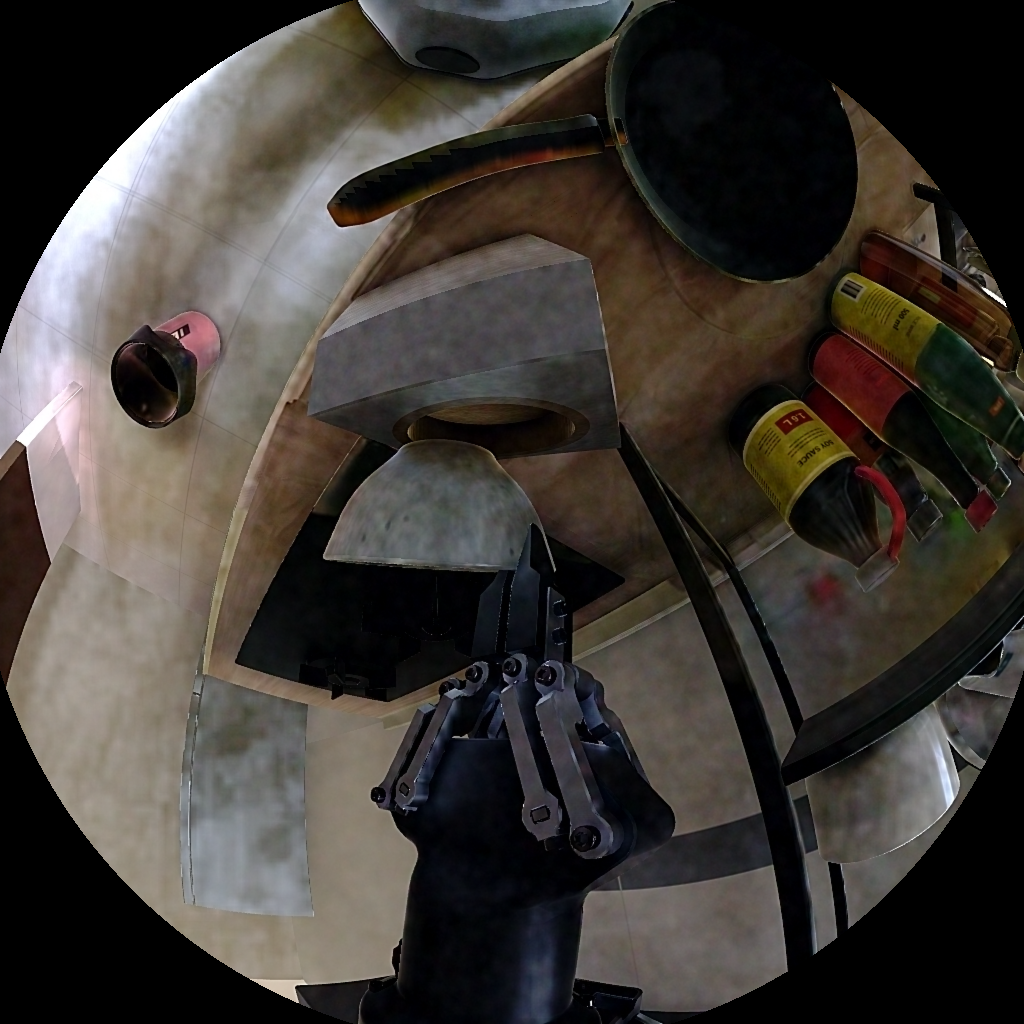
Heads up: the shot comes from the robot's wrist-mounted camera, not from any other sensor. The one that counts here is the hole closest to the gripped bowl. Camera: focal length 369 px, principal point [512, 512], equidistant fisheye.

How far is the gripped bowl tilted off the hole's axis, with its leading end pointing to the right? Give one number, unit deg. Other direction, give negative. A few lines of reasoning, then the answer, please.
Leading end at [446, 456]
50 mm back along its center line: [439, 554]
If it were straight, that would be at [448, 554]
The difference has a component of 7.9 px to the left
At about 2.01 px/mm, that's 7.9 / 2.01 = 3.9 mm
Its tail end leans asin(3.9 / 50) = 4° that way, so its leading end points to the right
Final answer: +4
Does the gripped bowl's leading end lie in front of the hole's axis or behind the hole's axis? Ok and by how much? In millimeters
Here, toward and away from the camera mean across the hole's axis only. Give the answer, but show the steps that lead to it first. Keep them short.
Leading end at [446, 456], hole at [491, 434]
Gap along the axis ≈ 12.1 mm
Pushed straight in, it lands at [446, 433]
Its miss has a component of 1.1 px toward the viewer
Scale that way ≈ 0.56 px/mm
Offset = 1.1 / 0.56 = 2.0 mm
Final answer: in front, 2.0 mm
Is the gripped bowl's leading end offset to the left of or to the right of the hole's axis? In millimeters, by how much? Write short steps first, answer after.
Leading end at [446, 456], hole at [491, 434]
Gap along the axis ≈ 12.1 mm
Pushed straight in, it lands at [446, 433]
Its miss has a component of 44.7 px to the left
Scale that way ≈ 1.91 px/mm
Offset = 44.7 / 1.91 = 23.4 mm
Final answer: left, 23.4 mm
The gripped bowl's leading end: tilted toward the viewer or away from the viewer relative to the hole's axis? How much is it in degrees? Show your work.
If it were straight, the gripped bowl would be seen about 76° from end-on
It's seen about 72° from end-on
Its tail end leans 76 - 72 = 4° toward the viewer, so its leading end points away from the viewer
Final answer: away, 4°
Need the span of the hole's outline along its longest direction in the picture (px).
167 px
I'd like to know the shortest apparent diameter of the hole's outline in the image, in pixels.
50 px
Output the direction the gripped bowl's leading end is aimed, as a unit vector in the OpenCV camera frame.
[0.03, -0.98, 0.17]
